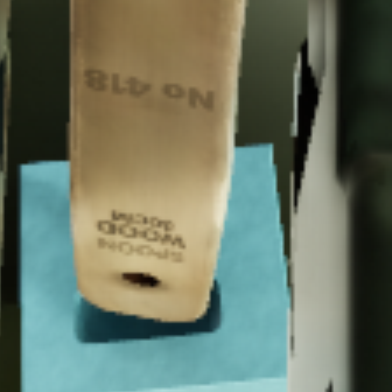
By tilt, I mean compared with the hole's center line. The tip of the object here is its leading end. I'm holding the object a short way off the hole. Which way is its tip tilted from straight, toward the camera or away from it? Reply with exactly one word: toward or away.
away

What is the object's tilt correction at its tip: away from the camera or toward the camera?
The tip needs 8° toward the camera.

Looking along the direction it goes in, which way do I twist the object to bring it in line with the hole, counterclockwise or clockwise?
Twist it 15° counterclockwise.

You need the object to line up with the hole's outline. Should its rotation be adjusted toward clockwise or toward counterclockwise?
It should be adjusted toward counterclockwise.

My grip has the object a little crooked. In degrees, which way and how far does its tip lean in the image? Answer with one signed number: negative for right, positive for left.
2°

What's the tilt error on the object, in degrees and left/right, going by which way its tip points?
2° left
